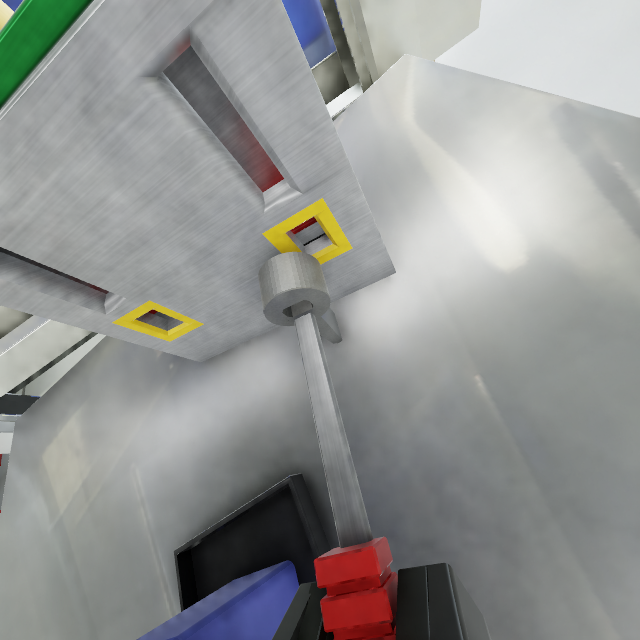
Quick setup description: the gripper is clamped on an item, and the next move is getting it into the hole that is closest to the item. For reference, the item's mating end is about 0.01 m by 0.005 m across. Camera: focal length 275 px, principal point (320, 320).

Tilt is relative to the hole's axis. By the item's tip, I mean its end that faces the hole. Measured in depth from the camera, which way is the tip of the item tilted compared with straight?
Away from the camera

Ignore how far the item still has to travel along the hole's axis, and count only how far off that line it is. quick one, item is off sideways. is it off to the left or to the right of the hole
to the right

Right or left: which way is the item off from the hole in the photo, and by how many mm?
Right, 2.0 mm

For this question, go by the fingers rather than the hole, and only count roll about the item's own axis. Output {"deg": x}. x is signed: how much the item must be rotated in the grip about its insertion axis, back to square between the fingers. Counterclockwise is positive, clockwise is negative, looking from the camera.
{"deg": 11.5}

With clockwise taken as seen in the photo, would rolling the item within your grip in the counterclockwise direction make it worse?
No

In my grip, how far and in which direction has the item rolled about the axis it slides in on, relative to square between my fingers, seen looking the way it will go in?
11.5° clockwise
